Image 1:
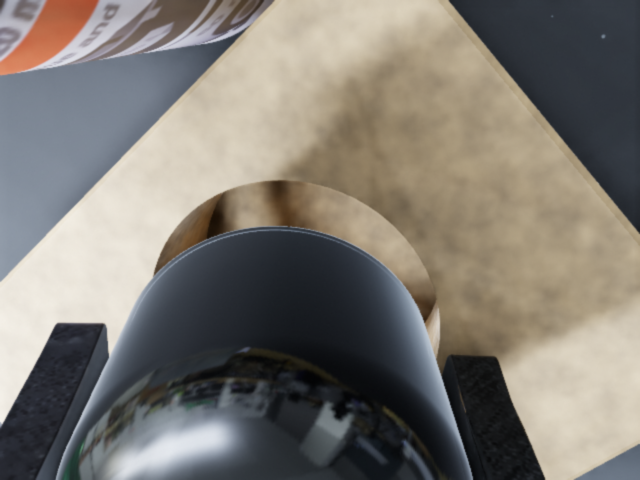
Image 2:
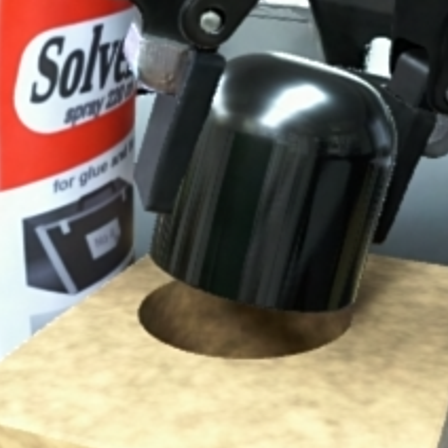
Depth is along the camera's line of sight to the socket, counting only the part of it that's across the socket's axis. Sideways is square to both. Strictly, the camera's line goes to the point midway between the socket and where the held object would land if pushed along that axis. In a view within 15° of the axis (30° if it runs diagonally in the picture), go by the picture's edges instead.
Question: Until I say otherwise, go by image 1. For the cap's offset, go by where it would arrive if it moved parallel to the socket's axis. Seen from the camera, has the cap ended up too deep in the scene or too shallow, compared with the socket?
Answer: Too deep

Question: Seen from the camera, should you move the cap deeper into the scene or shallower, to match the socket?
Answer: Shallower

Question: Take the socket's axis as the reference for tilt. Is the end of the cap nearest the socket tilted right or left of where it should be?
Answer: left

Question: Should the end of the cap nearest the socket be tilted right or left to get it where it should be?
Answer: right

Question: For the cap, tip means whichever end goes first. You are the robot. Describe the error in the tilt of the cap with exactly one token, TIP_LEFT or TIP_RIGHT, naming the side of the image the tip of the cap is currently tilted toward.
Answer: TIP_LEFT

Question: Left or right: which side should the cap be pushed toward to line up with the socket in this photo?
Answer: left
